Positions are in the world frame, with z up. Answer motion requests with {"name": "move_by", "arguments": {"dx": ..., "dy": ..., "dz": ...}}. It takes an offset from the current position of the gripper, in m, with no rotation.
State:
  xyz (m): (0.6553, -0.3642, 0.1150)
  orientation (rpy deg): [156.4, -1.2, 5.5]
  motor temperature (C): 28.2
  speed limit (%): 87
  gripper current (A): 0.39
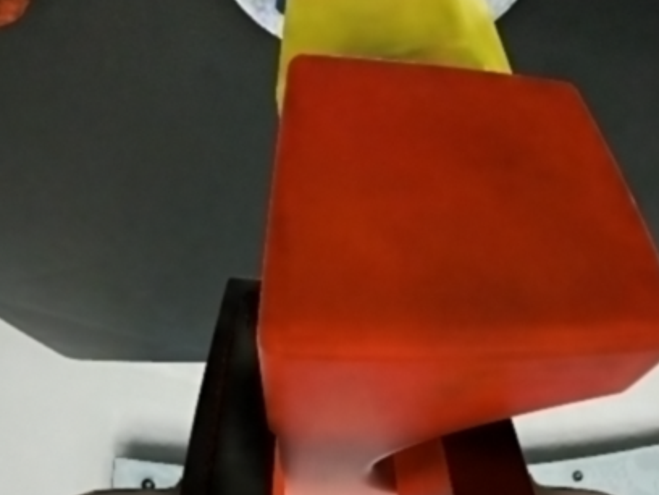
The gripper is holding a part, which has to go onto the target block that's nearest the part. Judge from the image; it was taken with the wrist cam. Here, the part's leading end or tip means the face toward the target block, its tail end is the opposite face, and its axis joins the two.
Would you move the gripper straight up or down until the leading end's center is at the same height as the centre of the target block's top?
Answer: {"name": "move_by", "arguments": {"dx": 0.0000, "dy": 0.0000, "dz": -0.0161}}
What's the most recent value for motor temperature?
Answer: 28.2 C
